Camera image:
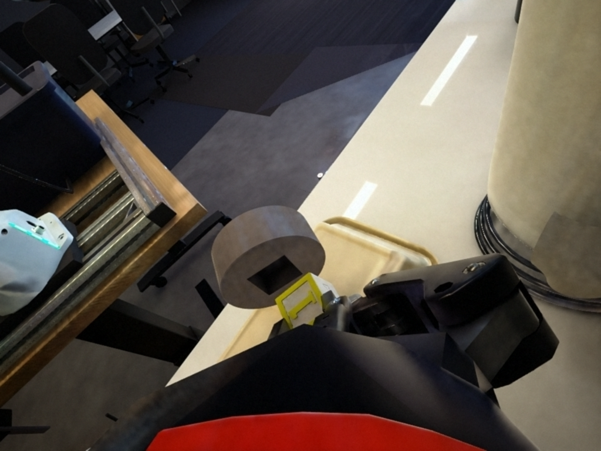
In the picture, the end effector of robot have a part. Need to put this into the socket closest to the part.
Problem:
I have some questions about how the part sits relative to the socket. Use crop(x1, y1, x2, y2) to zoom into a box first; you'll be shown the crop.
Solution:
crop(210, 200, 380, 370)
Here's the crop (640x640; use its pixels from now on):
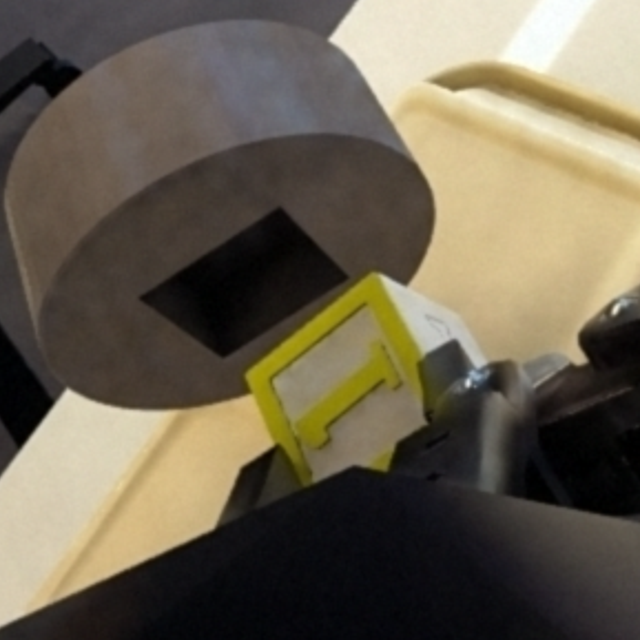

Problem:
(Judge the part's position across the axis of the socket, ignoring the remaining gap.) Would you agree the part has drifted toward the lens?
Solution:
Yes

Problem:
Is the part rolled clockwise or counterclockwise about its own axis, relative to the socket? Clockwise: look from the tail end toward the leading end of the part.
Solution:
counterclockwise

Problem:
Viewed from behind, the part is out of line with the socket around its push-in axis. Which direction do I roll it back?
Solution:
Clockwise

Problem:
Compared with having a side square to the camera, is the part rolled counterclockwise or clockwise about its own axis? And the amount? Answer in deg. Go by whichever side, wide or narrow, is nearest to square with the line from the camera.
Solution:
counterclockwise, 21°

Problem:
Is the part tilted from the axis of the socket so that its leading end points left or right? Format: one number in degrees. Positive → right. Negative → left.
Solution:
-1

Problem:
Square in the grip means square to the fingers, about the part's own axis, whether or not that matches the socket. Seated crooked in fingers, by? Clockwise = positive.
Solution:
-14°

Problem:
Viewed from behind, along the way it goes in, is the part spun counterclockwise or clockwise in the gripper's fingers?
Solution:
counterclockwise

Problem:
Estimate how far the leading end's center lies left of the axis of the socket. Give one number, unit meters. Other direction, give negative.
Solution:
-0.0136

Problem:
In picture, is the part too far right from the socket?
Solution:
Yes

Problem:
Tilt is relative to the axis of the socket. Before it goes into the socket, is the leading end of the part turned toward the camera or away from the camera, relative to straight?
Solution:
toward

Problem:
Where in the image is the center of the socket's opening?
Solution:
(249, 287)

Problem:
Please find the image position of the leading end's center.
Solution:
(356, 342)

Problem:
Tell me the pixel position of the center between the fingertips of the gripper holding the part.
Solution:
(385, 460)

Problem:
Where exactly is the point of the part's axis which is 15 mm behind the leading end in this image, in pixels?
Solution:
(394, 415)

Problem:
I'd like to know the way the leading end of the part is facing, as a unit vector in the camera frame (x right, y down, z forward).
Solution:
[-0.41, -0.67, 0.62]

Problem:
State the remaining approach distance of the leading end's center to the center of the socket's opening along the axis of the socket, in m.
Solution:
0.0260 m

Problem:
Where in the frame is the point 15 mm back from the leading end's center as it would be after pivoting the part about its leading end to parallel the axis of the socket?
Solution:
(392, 415)

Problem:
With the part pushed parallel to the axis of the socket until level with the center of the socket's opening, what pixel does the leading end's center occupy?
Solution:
(302, 232)
